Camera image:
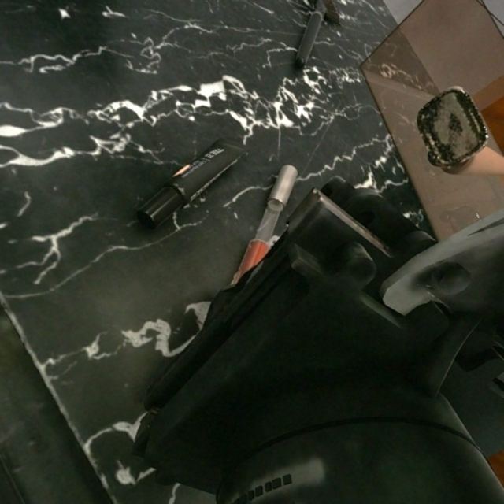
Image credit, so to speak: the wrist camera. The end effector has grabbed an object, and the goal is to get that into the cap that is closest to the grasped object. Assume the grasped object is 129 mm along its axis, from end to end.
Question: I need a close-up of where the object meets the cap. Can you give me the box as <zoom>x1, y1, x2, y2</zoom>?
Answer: <zoom>220, 160, 320, 260</zoom>
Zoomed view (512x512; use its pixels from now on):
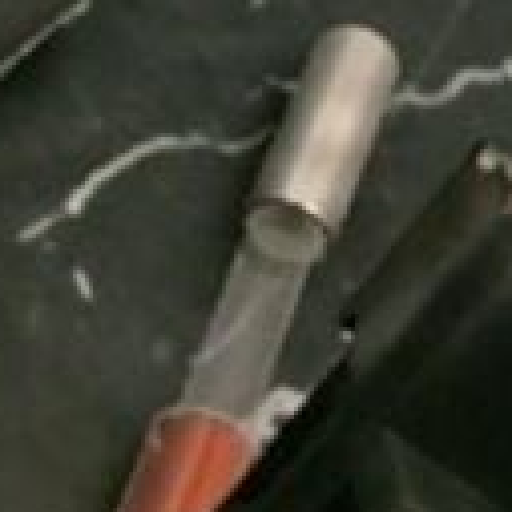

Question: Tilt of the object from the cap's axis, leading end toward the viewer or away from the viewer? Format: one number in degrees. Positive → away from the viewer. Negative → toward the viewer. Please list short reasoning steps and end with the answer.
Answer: Leading end at (275, 253)
30 mm back along its center line: (218, 405)
If it were straight, that would be at (211, 408)
The difference has a component of 5.7 px toward the viewer
At about 4.2 px/mm, that's 5.7 / 4.2 = 1.4 mm
Its rear end leans asin(1.4 / 30) = 3° that way, so its leading end points away from the viewer
Final answer: +3

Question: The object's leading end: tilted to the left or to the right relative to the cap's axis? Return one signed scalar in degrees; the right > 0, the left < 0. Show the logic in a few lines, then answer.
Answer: Leading end at (275, 253)
30 mm back along its center line: (218, 405)
If it were straight, that would be at (211, 408)
The difference has a component of 5.4 px to the right
At about 7.34 px/mm, that's 5.4 / 7.34 = 0.7 mm
Its rear end leans asin(0.7 / 30) = 1° that way, so its leading end points to the left
Final answer: -1

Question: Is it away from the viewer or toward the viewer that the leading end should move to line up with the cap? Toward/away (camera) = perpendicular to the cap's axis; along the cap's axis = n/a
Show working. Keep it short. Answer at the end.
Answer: Leading end at (275, 253), cap at (285, 233)
Gap along the axis ≈ 2.2 mm
Pushed straight in, it lands at (279, 243)
Its miss has a component of 11.4 px away from the viewer
Scale that way ≈ 4.58 px/mm
Offset = 11.4 / 4.58 = 2.5 mm
Final answer: Toward

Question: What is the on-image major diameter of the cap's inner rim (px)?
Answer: 81

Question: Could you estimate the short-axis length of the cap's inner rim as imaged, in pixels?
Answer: 55

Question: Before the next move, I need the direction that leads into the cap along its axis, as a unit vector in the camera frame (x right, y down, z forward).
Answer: [0.33, -0.78, 0.53]
